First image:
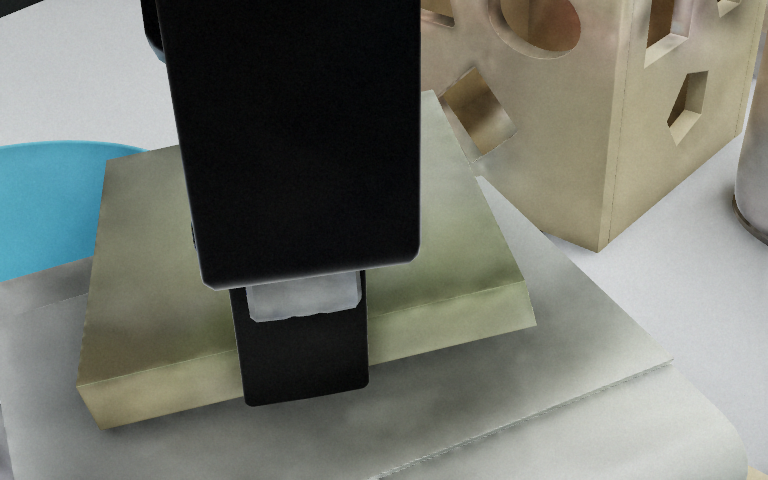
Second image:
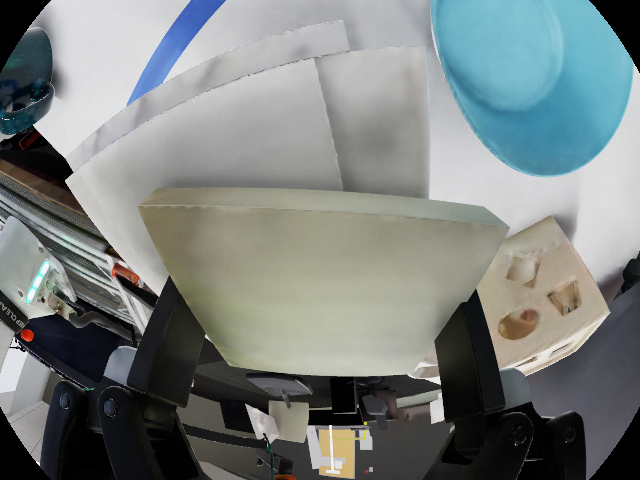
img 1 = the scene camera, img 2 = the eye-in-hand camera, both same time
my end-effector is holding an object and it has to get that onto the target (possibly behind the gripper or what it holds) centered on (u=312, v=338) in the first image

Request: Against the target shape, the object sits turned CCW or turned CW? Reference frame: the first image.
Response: CW
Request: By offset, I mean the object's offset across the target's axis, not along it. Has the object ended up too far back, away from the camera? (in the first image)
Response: Yes
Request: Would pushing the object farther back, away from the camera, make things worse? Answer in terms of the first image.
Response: Yes
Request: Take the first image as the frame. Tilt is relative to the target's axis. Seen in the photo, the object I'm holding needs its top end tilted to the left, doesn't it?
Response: No
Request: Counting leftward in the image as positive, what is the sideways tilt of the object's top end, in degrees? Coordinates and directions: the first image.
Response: 5°
